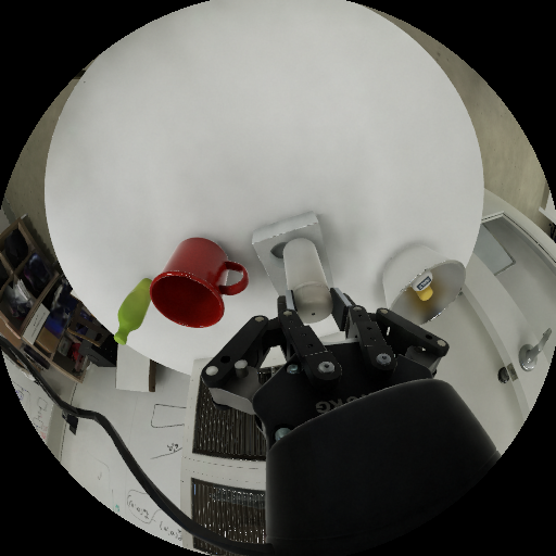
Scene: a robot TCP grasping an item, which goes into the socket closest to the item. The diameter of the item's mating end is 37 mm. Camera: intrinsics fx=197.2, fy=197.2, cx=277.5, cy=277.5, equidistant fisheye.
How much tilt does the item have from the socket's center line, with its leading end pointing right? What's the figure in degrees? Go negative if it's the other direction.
-0.4
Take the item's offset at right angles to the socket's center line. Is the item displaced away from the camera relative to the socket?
No
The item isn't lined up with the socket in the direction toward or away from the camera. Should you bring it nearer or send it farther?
Farther
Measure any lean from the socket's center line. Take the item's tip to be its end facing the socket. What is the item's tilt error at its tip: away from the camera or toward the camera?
The tip is off by 4.2° toward the camera.
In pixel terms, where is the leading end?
(299, 250)
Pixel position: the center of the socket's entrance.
(285, 255)
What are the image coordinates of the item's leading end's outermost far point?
(300, 262)
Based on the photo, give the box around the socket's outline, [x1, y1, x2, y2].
[269, 241, 301, 268]
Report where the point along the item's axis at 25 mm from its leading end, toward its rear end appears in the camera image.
(302, 265)
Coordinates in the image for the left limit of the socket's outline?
(269, 258)
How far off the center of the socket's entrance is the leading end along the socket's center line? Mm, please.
1.7 mm
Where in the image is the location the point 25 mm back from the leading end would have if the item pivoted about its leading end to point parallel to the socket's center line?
(302, 263)
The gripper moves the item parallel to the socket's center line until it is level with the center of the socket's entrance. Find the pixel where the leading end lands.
(298, 249)
